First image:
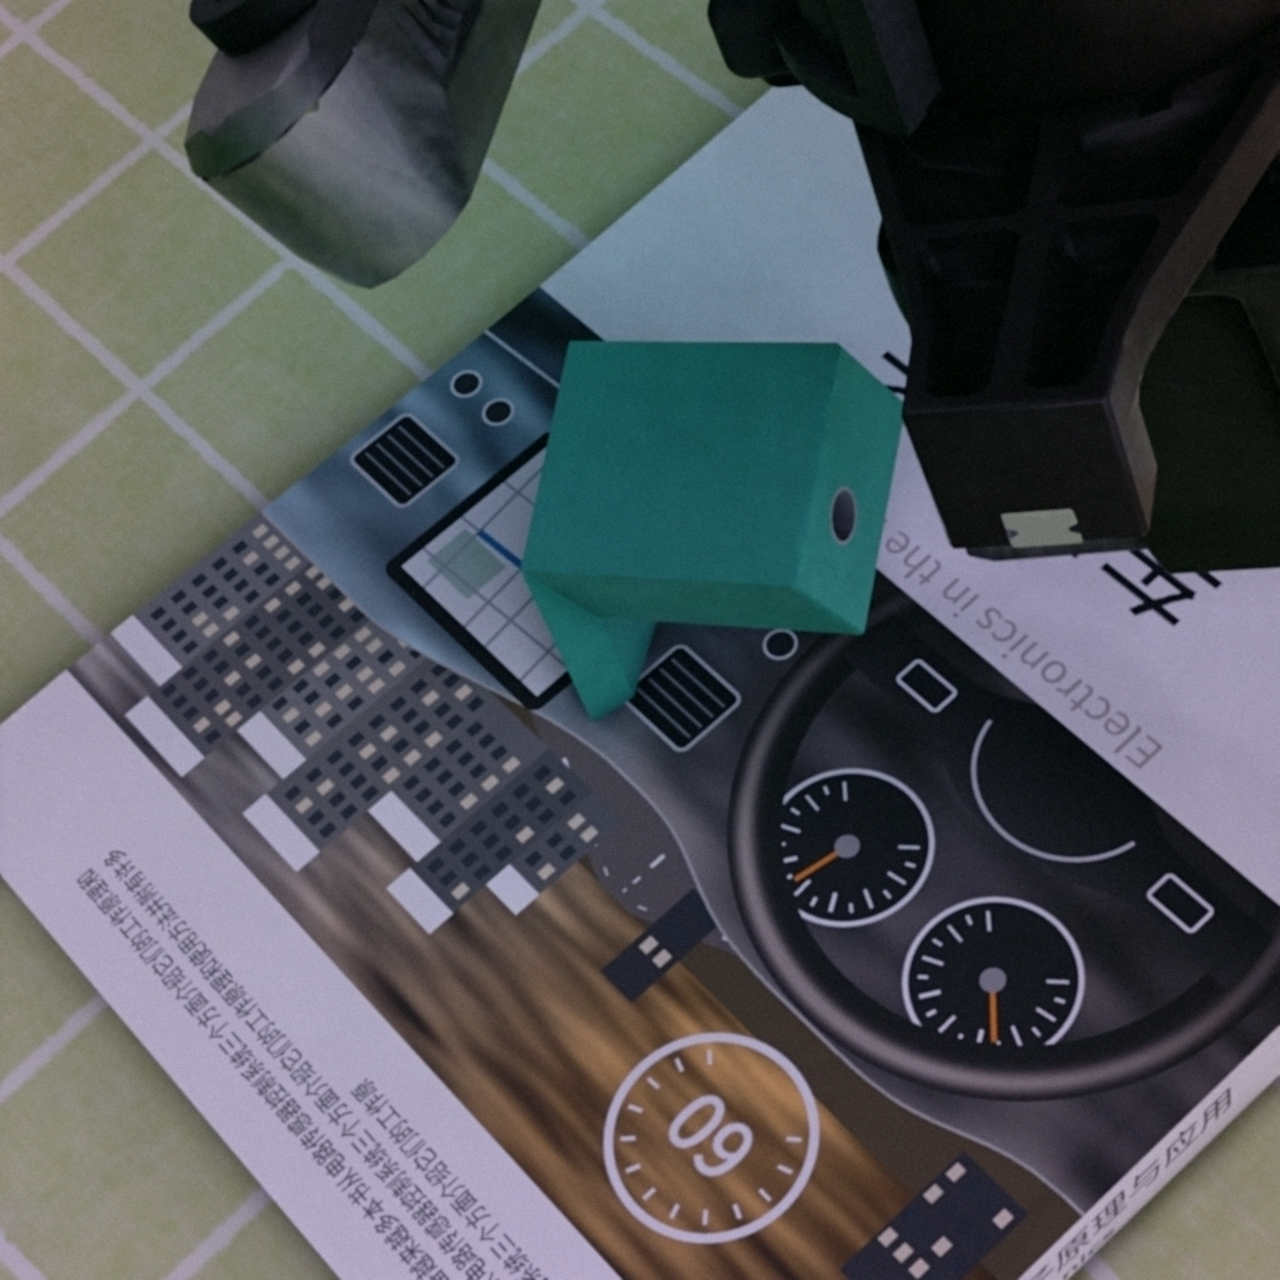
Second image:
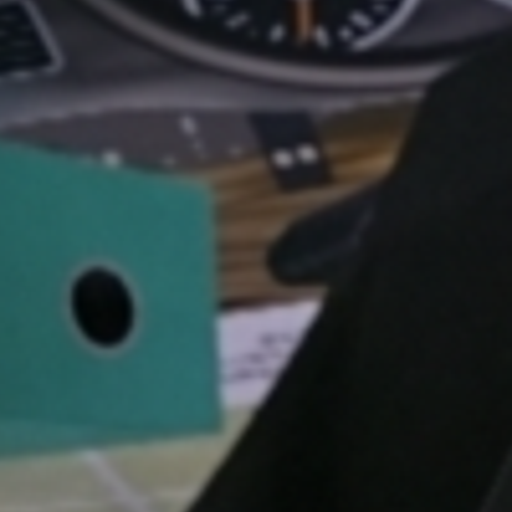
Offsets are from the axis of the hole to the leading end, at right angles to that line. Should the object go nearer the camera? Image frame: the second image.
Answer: Yes
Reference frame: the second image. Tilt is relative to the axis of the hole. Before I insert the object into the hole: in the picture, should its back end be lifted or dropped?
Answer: Dropped
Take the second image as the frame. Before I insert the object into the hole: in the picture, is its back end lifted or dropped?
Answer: Lifted
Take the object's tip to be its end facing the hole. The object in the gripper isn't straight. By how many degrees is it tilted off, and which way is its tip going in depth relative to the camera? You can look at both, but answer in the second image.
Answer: 7°, tip away from the camera
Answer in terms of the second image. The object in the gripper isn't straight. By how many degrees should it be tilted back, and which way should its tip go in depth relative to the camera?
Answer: 7°, tip toward the camera
